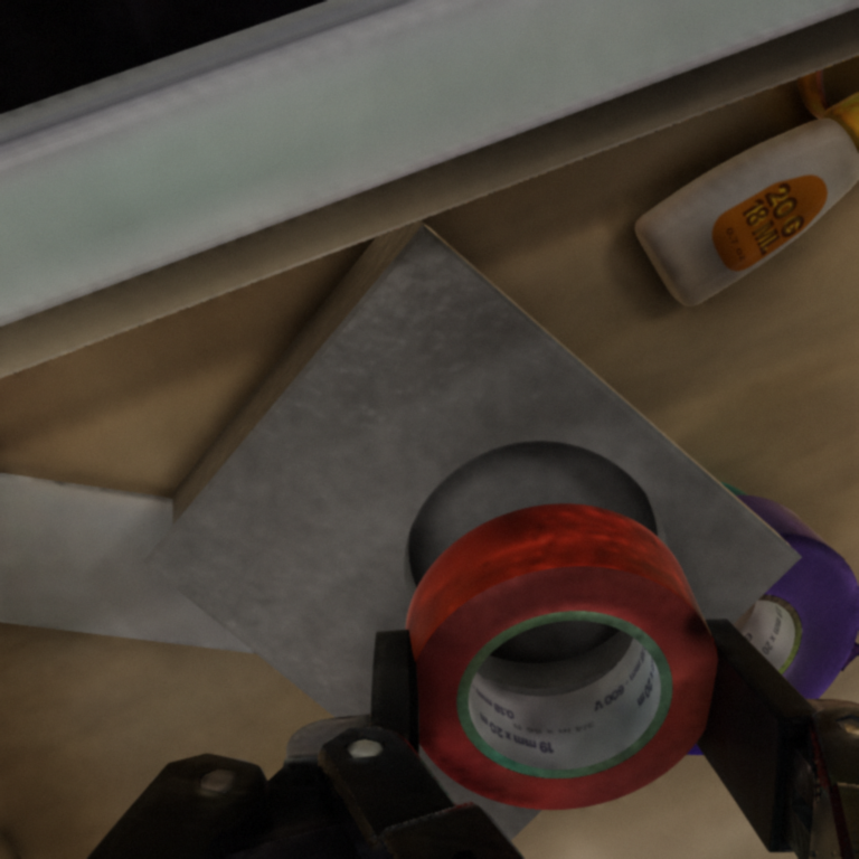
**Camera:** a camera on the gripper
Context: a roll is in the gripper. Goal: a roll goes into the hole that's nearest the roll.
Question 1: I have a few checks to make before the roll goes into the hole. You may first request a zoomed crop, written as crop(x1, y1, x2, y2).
crop(310, 350, 790, 830)
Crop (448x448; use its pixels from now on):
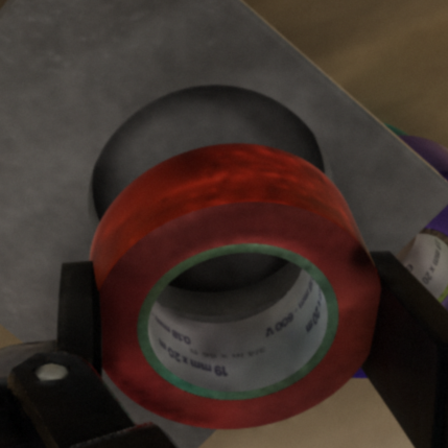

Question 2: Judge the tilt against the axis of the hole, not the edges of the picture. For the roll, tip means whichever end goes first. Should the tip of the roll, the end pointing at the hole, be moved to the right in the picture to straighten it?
Yes

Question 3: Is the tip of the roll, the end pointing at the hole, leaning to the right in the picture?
No

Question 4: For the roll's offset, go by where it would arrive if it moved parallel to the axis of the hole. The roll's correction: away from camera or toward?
Toward the camera.

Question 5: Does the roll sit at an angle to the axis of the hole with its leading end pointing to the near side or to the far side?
near side

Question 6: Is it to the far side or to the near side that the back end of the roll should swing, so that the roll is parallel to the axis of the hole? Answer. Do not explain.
near side

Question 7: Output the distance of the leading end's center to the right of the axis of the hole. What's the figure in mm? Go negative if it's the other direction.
1
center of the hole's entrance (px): [210, 203]
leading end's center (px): [222, 258]
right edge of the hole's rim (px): [334, 185]
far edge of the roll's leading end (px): [236, 360]
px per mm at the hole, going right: 4.6
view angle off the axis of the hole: 20°
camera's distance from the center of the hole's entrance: 18.7 cm
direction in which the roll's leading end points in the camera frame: [-0.04, -0.40, 0.91]
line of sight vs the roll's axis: 37°
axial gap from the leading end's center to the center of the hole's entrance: 18 mm
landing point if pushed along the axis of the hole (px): [216, 224]
